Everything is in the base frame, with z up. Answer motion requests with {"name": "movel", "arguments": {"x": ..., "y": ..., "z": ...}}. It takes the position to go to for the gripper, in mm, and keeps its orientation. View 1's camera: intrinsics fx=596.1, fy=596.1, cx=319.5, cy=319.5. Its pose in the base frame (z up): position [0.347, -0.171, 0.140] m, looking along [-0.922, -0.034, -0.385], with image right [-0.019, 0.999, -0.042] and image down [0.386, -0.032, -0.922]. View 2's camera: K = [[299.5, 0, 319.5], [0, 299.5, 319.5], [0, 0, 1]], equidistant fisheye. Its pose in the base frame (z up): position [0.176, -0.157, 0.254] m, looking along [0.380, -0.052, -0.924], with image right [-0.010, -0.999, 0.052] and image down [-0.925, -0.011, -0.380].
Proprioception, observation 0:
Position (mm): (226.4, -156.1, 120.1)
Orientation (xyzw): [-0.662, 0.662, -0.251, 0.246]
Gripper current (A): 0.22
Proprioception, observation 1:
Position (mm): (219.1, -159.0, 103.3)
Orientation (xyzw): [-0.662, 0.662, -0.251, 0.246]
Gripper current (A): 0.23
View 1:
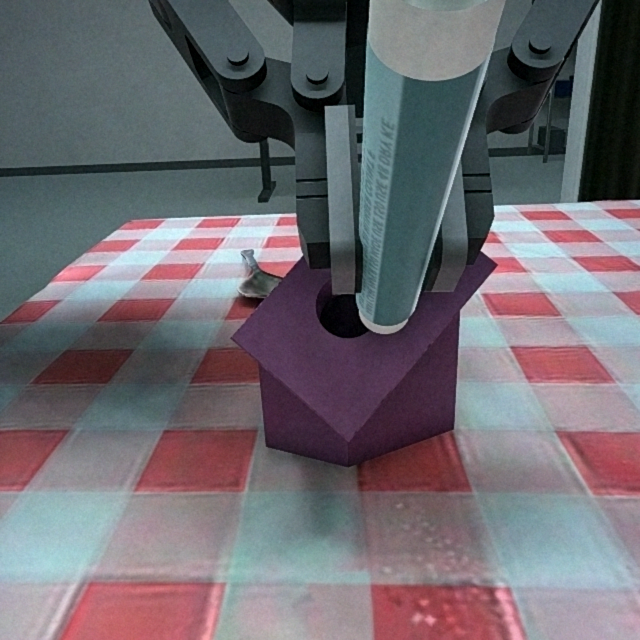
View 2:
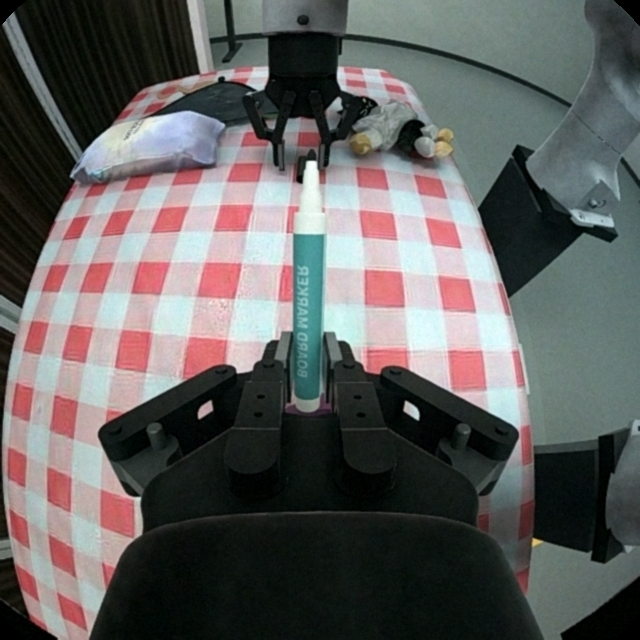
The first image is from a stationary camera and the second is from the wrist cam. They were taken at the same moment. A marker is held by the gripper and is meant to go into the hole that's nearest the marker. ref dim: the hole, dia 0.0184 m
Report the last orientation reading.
[-0.662, 0.662, -0.251, 0.246]
